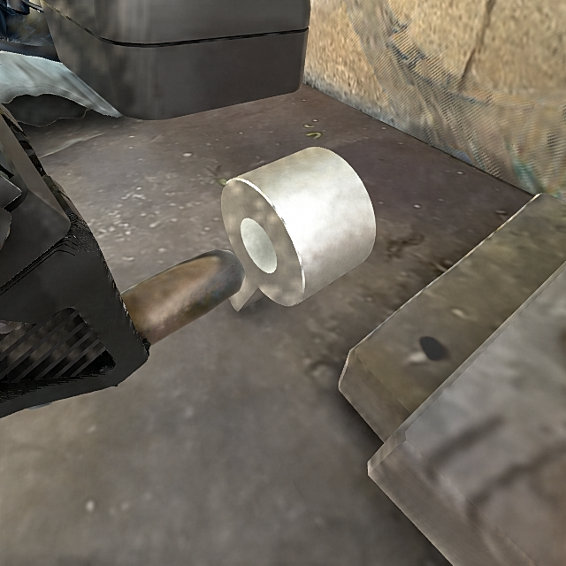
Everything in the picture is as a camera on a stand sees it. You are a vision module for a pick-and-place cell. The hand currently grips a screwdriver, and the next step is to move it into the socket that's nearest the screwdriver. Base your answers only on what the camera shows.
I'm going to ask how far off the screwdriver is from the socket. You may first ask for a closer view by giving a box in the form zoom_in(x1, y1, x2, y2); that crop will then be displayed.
zoom_in(100, 160, 310, 370)
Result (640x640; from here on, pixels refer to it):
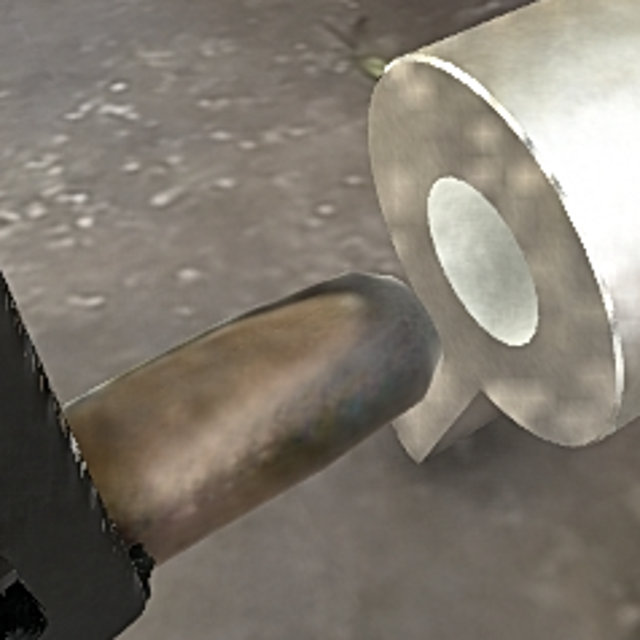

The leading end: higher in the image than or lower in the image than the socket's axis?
lower

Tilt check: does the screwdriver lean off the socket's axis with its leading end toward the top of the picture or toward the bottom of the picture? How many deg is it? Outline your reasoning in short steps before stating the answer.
Leading end at x=419, y=319
30 mm back along its center line: x=226, y=425
If it were straight, that would be at x=225, y=423
The difference has a component of 2.0 px toward the bottom of the picture
At about 7.79 px/mm, that's 2.0 / 7.79 = 0.3 mm
Its tail end leans asin(0.3 / 30) = 1° that way, so its leading end points toward the top of the picture
Answer: 1 deg up

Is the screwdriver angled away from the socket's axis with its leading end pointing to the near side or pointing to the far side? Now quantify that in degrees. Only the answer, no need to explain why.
0 deg

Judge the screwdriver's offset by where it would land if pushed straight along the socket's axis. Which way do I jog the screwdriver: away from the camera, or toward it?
toward

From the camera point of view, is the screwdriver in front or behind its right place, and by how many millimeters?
Behind, 6.1 mm
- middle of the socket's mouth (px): x=481, y=264
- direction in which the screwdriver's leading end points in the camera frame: [0.78, -0.47, 0.41]
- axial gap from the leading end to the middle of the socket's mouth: 9.7 mm
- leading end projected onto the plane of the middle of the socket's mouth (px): x=475, y=289
